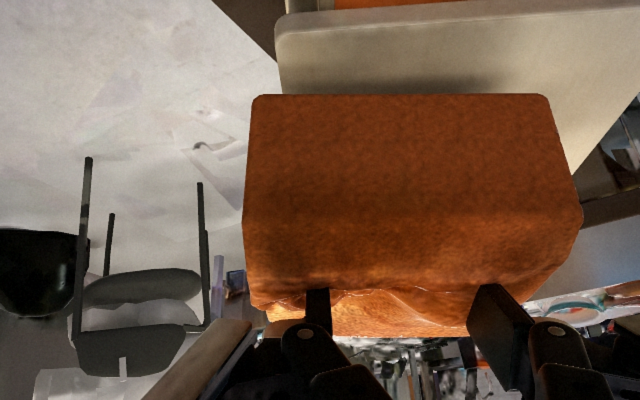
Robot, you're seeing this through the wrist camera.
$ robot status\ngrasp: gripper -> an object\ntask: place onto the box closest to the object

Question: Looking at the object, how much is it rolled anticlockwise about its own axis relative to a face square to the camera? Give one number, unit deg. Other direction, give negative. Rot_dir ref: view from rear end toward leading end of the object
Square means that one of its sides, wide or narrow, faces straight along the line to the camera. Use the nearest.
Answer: -10
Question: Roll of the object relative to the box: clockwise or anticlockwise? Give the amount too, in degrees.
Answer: clockwise, 3°
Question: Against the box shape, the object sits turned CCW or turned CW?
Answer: CW
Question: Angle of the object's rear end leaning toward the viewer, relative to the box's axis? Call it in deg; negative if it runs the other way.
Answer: 1
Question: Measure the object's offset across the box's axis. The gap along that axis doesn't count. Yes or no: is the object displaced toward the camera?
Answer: Yes
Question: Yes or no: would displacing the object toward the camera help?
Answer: No
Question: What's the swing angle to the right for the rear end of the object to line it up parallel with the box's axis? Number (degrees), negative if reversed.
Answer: 2
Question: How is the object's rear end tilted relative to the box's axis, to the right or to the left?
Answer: left
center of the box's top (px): [448, 149]
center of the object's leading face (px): [380, 174]
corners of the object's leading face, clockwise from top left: [254, 89], [544, 89], [458, 228], [274, 229]
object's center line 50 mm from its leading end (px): [390, 283]
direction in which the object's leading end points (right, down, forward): [-0.01, -0.87, 0.49]
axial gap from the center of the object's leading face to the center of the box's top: 17.4 mm
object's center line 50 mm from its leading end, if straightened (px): [395, 284]
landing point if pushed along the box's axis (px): [375, 142]
